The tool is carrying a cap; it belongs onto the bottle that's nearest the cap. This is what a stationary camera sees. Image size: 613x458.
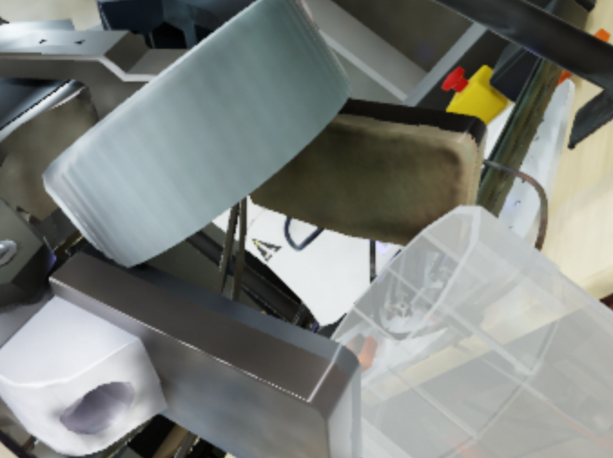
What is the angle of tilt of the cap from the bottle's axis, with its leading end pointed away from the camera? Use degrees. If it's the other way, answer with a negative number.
17

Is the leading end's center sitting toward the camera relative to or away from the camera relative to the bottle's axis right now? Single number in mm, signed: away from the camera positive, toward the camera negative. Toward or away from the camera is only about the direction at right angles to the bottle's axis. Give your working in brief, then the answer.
Leading end at (227, 172), bottle at (386, 305)
Gap along the axis ≈ 28.3 mm
Pushed straight on, it lands at (388, 301)
Its miss has a component of 0.5 px away from the camera
Scale that way ≈ 1.81 px/mm
Offset = 0.5 / 1.81 = 0.3 mm
Answer: 0.3

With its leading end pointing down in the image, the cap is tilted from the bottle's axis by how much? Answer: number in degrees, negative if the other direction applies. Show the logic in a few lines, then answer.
Leading end at (227, 172)
10 mm back along its center line: (182, 114)
If it were straight, that would be at (171, 128)
The difference has a component of 17.2 px up in the image
At about 7.25 px/mm, that's 17.2 / 7.25 = 2.4 mm
Its rear end leans asin(2.4 / 10) = 14° that way, so its leading end points down in the image
Answer: 14
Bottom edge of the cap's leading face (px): (110, 263)
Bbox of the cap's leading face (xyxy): [111, 82, 354, 269]
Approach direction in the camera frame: [0.78, 0.63, -0.07]
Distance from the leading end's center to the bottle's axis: 0.7 mm
